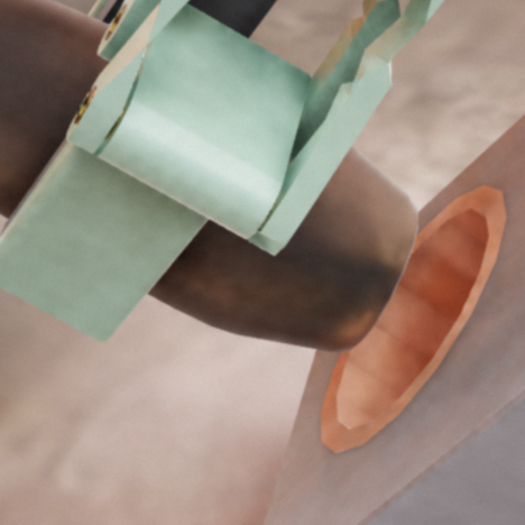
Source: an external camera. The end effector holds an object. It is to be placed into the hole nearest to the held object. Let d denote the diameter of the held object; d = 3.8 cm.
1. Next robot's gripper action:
Tilt the object's back end 7 degrees up in the image and 6 degrees towards the camera, pivoting on its leading end. Move the object 3 mm down in the image and 4 mm towards the camera. Then push it straight in.

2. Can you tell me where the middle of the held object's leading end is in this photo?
(384, 280)

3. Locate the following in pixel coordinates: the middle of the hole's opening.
(410, 317)

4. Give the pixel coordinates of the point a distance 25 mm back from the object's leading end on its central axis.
(249, 214)

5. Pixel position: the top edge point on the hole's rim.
(480, 209)

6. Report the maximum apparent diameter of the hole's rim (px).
253

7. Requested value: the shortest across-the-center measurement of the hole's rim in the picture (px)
77

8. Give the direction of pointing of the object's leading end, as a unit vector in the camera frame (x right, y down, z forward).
[0.88, 0.43, 0.20]

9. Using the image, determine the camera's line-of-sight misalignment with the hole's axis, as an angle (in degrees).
72

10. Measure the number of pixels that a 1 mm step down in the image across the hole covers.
6.1

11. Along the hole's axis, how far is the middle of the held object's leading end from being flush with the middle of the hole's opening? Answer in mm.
6 mm

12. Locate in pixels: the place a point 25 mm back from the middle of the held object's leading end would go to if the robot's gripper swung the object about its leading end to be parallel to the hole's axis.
(260, 200)

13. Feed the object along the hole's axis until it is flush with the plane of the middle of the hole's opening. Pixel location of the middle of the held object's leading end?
(414, 299)
